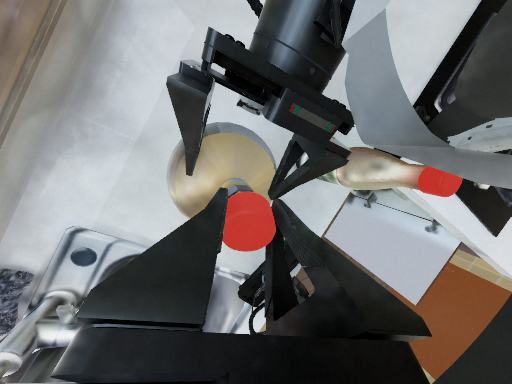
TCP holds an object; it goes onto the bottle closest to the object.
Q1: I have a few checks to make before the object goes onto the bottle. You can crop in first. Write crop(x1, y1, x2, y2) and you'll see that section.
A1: crop(190, 180, 290, 280)
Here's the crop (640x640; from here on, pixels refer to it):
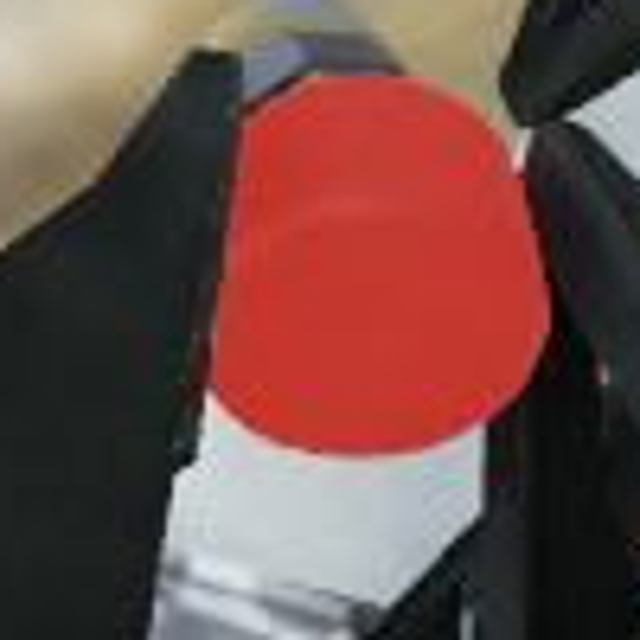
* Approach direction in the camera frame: [-0.27, -0.24, 0.93]
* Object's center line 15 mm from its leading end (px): (367, 303)
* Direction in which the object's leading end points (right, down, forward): [-0.08, -0.52, 0.85]
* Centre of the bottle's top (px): (340, 175)
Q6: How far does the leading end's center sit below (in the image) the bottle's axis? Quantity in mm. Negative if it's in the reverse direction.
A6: 0
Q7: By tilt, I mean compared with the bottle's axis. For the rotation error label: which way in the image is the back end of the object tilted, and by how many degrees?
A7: Left, 11°
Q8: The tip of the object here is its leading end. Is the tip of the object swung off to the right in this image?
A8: Yes.
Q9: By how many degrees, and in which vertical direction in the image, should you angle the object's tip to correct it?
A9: 17° down
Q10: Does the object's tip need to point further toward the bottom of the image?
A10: Yes
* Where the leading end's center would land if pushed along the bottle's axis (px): (346, 176)
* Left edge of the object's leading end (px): (203, 198)
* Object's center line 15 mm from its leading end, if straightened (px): (399, 259)
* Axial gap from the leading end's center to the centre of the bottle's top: 8 mm
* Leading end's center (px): (361, 200)
